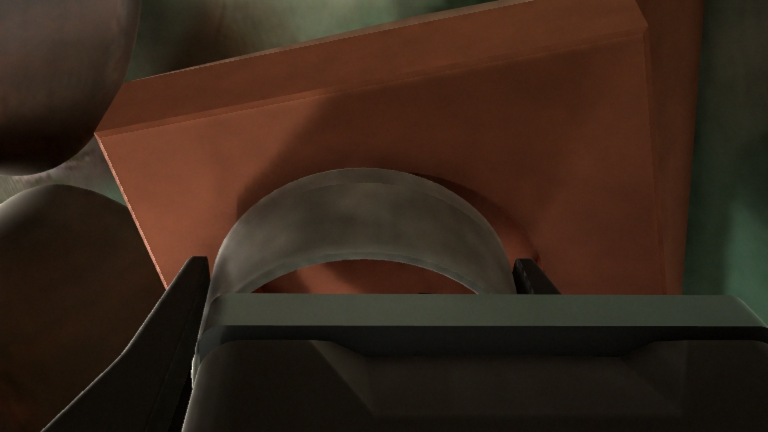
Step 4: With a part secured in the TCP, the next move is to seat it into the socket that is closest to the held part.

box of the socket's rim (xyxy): [238, 172, 546, 409]
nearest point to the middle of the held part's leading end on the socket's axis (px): (391, 320)
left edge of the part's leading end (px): (212, 291)
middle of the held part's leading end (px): (362, 295)
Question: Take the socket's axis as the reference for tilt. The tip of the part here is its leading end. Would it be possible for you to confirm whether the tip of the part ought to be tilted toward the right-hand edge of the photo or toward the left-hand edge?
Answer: It ought to be tilted toward the right-hand edge.
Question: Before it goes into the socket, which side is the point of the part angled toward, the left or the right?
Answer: It's angled toward the left.
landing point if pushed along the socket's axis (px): (364, 276)
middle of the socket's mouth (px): (391, 302)
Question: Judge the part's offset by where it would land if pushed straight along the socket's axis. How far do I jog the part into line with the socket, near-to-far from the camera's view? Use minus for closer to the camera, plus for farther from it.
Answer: +6 mm
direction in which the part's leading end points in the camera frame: [-0.02, -0.54, 0.84]
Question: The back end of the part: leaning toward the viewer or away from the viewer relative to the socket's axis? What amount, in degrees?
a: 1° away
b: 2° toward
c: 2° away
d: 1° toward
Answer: b
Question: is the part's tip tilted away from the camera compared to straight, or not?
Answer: yes
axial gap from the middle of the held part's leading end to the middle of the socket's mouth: 6 mm
